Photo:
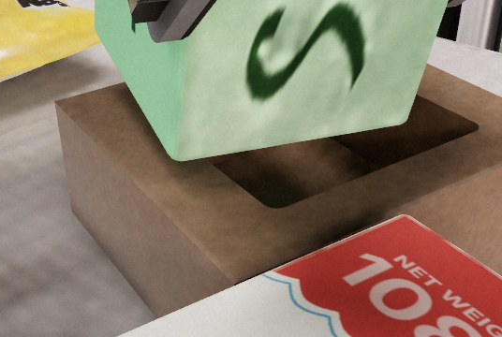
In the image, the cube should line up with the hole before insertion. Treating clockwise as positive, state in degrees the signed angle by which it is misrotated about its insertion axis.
+9°
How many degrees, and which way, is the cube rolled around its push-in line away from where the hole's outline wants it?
9° clockwise.
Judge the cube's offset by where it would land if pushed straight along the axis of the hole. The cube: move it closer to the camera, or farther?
Closer
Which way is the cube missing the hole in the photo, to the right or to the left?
It's missing it to the left.
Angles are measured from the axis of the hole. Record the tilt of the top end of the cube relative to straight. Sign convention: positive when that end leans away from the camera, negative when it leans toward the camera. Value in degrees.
-7°
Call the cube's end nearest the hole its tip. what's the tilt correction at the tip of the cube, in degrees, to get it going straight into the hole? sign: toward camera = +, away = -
+7°
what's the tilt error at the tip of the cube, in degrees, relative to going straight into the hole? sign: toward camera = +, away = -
-7°
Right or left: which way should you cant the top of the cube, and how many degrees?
Left, 8 degrees
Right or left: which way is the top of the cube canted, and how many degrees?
Right, 8 degrees
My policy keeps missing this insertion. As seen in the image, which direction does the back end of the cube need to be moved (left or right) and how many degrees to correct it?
Left, 8 degrees
